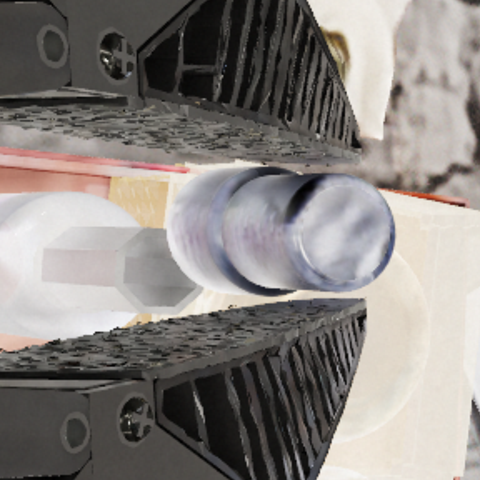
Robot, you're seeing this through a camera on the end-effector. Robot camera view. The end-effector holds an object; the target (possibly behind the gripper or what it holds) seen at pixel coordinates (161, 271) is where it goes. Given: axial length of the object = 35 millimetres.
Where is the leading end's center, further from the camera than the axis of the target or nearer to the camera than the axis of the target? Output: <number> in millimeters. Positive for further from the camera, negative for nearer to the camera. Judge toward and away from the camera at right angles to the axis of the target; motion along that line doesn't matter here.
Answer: 1.5

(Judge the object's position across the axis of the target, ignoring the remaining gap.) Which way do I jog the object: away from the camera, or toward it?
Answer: toward

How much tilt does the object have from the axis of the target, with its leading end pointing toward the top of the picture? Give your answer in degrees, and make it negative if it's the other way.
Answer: 0

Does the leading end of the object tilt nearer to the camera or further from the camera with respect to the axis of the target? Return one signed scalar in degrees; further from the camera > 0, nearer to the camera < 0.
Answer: 1

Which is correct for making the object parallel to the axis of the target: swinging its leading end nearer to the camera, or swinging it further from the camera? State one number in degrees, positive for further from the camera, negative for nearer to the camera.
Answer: -1

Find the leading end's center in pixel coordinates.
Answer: [232, 231]

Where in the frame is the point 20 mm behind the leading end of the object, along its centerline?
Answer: [294, 232]

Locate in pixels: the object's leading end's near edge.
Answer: [166, 228]

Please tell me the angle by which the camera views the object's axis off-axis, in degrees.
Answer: 26

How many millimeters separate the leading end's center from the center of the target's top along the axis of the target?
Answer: 21.7 mm

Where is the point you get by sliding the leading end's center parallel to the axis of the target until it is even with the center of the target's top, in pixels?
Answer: [170, 230]

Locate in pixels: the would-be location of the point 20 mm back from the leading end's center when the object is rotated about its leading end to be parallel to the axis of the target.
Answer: [296, 231]
